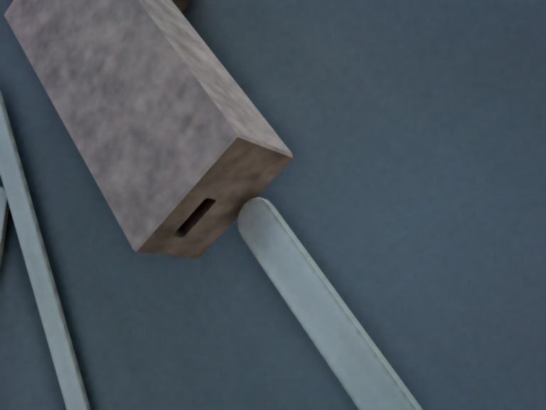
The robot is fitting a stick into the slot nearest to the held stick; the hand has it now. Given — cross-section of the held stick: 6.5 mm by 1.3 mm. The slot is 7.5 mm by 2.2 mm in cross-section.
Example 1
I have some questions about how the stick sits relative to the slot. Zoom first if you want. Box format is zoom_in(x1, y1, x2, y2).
zoom_in(90, 100, 400, 410)
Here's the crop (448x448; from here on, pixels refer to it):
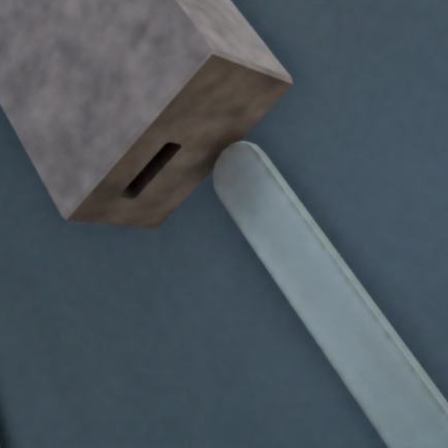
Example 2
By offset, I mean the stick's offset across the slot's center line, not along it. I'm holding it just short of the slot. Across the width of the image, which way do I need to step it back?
To the left.
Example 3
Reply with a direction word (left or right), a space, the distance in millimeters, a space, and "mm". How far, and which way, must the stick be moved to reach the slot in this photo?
left 7 mm
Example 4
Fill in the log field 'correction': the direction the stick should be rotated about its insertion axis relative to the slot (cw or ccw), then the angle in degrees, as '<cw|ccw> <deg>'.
cw 8
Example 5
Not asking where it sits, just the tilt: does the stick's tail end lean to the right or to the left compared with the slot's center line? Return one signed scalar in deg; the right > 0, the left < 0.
0
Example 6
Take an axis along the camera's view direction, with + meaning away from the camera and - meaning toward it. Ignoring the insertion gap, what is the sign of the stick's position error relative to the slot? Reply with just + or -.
+
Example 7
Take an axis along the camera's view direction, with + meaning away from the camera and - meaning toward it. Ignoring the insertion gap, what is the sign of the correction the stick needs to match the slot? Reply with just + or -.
-
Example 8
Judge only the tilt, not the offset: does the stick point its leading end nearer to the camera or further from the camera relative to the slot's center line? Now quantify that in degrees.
1° nearer
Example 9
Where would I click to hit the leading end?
[224, 152]
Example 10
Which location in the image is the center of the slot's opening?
[150, 171]
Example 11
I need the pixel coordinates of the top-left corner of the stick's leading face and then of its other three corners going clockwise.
[237, 131], [246, 131], [213, 172], [204, 172]
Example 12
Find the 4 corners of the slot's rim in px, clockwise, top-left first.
[167, 141], [183, 145], [134, 199], [117, 197]
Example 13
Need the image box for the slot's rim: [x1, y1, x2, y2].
[117, 141, 183, 199]
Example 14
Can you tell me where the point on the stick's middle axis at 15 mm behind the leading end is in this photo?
[312, 275]
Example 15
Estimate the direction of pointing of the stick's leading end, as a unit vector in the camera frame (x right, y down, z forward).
[-0.53, -0.72, 0.45]
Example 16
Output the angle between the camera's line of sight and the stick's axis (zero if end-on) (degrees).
62
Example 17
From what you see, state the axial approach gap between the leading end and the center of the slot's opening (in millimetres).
1
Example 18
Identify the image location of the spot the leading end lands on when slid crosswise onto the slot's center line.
[155, 178]
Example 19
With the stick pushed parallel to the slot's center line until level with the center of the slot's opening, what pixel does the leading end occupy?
[220, 145]
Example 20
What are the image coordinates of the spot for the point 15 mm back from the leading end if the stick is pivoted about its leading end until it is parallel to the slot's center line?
[310, 275]
